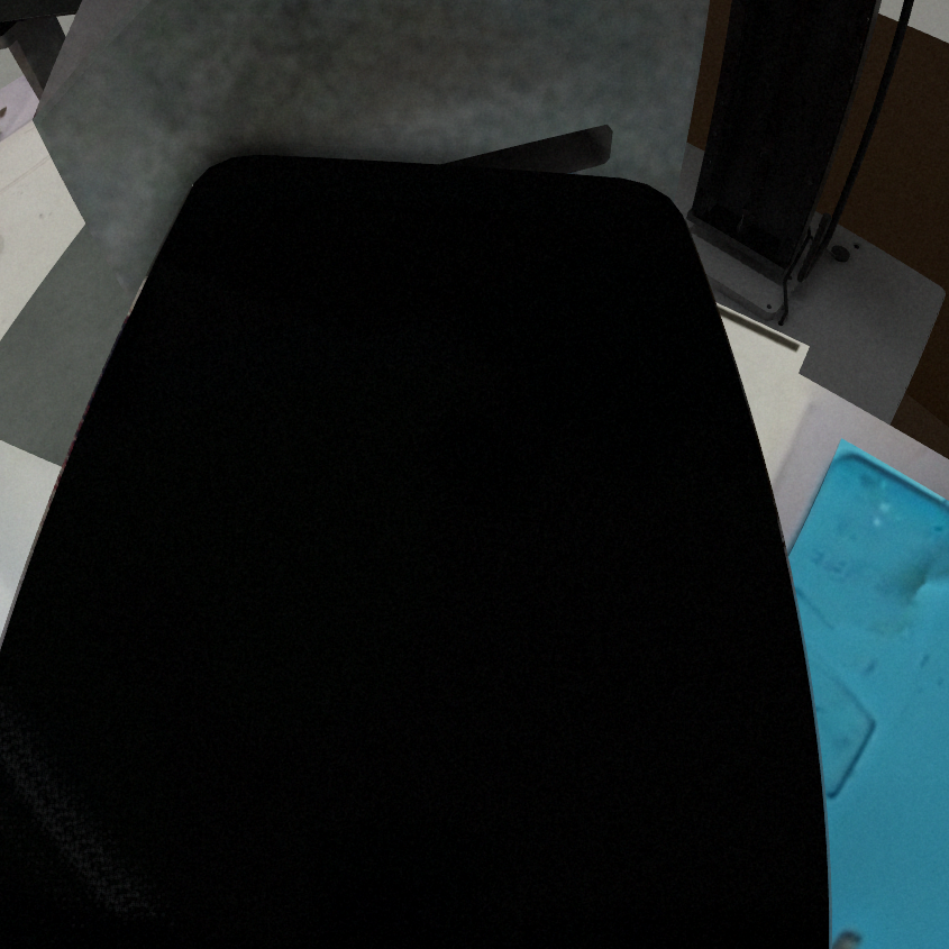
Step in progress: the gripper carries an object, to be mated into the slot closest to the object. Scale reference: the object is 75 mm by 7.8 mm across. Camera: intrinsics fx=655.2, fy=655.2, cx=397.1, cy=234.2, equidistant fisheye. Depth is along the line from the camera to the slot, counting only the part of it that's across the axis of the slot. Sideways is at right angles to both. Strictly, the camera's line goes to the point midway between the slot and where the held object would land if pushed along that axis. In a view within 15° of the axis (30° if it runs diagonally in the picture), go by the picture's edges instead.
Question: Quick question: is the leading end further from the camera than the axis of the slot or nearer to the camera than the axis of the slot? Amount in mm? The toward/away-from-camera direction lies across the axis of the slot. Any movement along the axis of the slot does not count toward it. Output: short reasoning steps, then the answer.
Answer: Leading end at (439, 179), slot at (420, 191)
Gap along the axis ≈ 10.6 mm
Pushed straight in, it lands at (420, 142)
Its miss has a component of 44.0 px nearer to the camera
Scale that way ≈ 4.45 px/mm
Offset = 44.0 / 4.45 = 9.9 mm
Answer: 9.9 mm nearer
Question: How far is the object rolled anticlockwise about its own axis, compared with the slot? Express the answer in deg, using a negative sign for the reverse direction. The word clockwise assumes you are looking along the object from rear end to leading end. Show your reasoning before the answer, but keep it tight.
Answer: Across its leading end, its midline runs from (232, 168) to (644, 194)
Matched to the slot, that would run from (238, 190) to (649, 171)
So it's rolled about 8° clockwise
Answer: -8
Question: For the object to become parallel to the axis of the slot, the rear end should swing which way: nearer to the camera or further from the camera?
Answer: further
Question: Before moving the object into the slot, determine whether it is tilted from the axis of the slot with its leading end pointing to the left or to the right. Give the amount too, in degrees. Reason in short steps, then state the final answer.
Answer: Leading end at (439, 179)
50 mm back along its center line: (424, 470)
If it were straight, that would be at (575, 457)
The difference has a component of 140.1 px to the left
At about 9.56 px/mm, that's 140.1 / 9.56 = 14.7 mm
Its rear end leans asin(14.7 / 50) = 17° that way, so its leading end points to the right
Answer: 17° right
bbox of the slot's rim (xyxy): [206, 127, 610, 261]
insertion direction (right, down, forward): [-0.25, -0.65, 0.72]
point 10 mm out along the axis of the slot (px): (437, 227)
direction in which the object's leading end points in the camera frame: [0.08, -0.65, 0.75]
